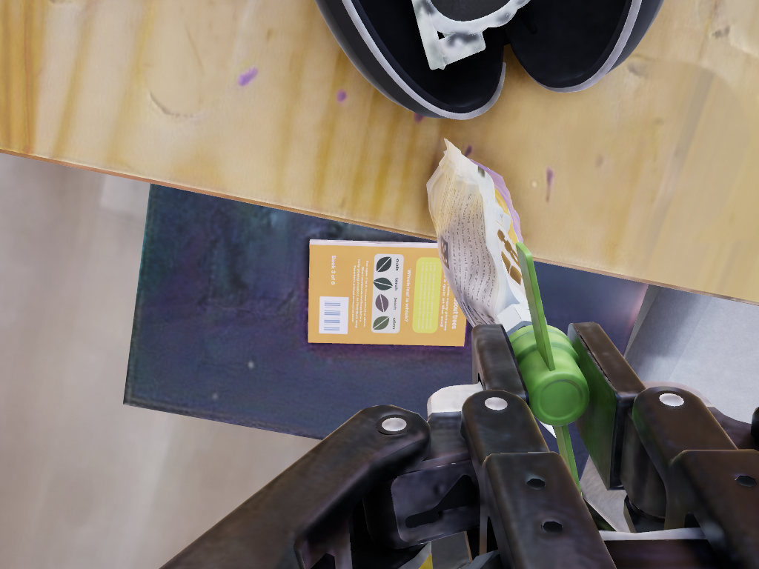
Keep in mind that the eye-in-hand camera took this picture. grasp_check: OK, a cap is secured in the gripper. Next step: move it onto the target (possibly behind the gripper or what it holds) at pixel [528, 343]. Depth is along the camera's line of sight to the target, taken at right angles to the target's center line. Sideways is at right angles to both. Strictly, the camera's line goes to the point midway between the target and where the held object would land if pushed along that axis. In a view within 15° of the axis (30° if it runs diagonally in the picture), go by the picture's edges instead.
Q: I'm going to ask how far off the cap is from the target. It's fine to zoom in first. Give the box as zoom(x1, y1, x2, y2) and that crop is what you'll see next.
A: zoom(470, 290, 610, 430)
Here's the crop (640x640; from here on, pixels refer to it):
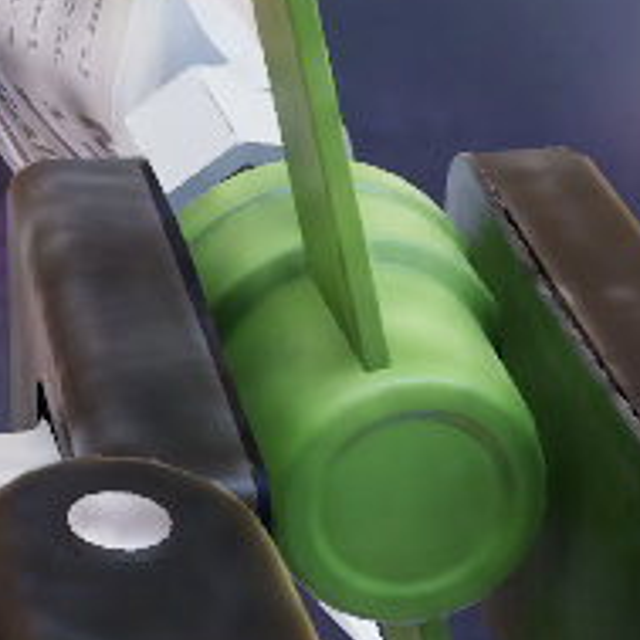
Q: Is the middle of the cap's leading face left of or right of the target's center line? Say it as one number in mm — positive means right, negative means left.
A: -0.4
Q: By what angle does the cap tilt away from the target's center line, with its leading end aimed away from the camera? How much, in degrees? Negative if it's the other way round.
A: -3
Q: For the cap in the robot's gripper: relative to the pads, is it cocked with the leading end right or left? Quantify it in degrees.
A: 5 degrees left
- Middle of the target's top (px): (265, 247)
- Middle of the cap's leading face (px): (297, 317)
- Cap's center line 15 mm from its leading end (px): (385, 455)
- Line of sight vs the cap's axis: 30 degrees
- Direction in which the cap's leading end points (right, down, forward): [-0.07, -0.33, 0.94]
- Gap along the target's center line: 8.1 mm
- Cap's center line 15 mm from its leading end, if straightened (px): (371, 446)
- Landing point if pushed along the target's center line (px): (261, 256)
